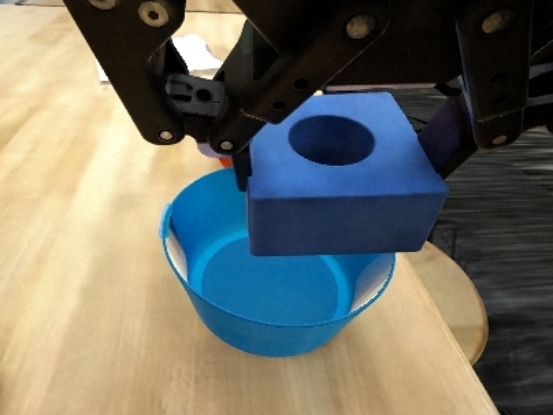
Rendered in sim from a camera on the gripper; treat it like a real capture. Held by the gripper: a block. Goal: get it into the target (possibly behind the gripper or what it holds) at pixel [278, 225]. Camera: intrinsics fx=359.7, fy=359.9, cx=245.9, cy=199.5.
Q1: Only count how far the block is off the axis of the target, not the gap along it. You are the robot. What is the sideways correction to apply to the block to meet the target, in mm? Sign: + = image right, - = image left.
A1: -18 mm
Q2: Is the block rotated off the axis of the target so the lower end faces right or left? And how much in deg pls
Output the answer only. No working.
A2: Right, 4 deg
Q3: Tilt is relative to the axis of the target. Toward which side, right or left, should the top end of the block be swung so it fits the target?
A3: right
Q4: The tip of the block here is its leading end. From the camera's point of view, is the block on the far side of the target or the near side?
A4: The far side
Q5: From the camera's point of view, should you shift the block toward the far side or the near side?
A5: The near side
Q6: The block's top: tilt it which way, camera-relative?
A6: Away from the camera.
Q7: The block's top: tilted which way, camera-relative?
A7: Toward the camera.
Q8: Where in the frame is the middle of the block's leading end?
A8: (320, 196)
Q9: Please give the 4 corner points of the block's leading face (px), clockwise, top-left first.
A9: (245, 154), (375, 149), (422, 254), (246, 259)
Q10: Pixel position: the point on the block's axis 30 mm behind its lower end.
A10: (327, 149)
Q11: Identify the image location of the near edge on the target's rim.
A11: (255, 320)
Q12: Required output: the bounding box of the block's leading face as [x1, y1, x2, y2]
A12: [245, 149, 422, 259]
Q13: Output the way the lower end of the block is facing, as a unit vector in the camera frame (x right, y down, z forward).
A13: [0.03, 0.72, 0.70]
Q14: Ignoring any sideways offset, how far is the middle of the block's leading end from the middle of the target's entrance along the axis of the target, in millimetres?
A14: 16 mm
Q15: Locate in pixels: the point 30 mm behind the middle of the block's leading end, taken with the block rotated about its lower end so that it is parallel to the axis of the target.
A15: (332, 145)
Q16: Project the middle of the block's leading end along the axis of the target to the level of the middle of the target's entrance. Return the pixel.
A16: (314, 219)
